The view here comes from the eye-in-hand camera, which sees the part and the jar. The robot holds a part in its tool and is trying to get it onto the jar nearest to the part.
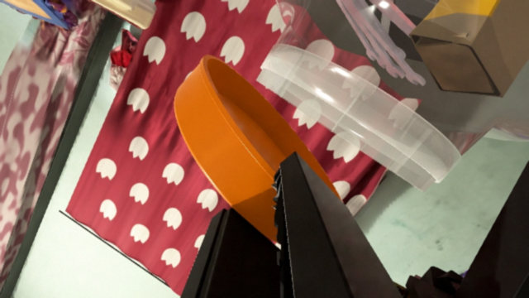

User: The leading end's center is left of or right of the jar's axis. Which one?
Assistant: Left
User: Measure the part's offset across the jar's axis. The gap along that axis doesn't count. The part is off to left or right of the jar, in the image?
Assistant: Left
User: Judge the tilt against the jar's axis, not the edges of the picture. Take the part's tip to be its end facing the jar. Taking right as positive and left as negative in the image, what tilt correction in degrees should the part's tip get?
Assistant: -16°
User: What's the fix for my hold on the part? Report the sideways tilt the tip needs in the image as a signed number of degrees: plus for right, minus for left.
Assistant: -16°
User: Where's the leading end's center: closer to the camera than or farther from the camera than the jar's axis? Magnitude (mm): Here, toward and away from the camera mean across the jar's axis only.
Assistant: Hard to tell from this view: probably between 33.0 mm closer and 4.0 mm closer. A closer look or another angle would help.
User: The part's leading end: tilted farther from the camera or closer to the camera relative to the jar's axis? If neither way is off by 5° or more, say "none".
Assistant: none
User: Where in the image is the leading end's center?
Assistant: (283, 135)
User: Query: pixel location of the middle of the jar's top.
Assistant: (332, 131)
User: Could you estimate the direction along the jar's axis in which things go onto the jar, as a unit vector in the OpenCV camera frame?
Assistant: [0.54, -0.81, -0.23]
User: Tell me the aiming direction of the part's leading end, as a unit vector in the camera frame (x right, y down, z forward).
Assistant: [0.74, -0.62, -0.27]
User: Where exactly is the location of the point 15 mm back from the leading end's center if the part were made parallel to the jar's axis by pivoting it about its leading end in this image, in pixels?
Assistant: (269, 156)
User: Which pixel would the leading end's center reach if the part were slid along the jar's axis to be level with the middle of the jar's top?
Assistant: (300, 110)
